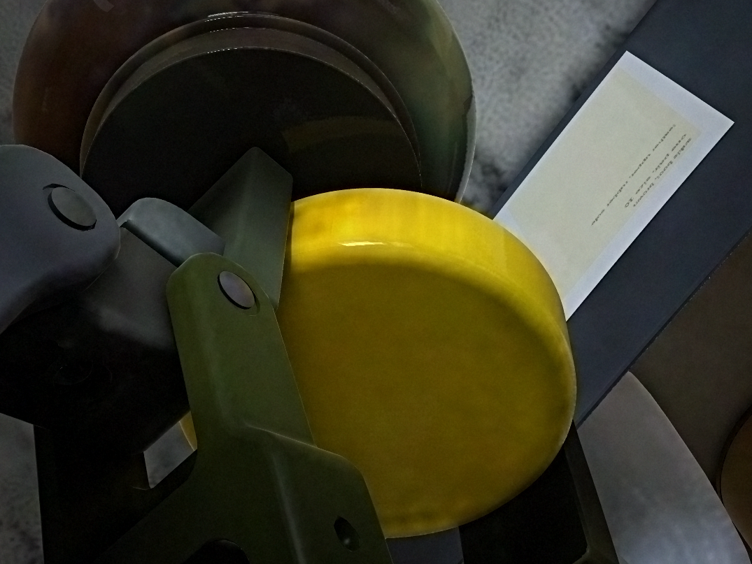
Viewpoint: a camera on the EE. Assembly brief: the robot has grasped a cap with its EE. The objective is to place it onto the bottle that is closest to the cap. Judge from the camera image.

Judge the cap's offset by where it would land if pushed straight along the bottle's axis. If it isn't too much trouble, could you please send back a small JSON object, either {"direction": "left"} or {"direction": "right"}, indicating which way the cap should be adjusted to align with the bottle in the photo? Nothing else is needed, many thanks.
{"direction": "left"}
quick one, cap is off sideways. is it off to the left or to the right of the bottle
to the right
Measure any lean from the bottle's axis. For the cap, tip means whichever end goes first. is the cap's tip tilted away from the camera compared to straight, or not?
no
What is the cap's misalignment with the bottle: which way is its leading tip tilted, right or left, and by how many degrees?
Right, 10 degrees
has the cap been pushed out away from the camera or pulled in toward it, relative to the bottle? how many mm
pushed out away from the camera, 21.8 mm
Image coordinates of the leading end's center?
(378, 344)
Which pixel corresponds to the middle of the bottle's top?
(256, 209)
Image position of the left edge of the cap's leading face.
(192, 354)
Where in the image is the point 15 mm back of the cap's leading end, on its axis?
(375, 413)
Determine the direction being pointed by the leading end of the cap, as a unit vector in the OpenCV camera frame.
[-0.01, -0.56, 0.83]
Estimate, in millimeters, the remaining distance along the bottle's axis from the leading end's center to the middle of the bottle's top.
7.4 mm
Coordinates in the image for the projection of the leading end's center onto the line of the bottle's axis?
(256, 229)
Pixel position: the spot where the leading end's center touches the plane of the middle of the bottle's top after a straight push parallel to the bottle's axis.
(373, 321)
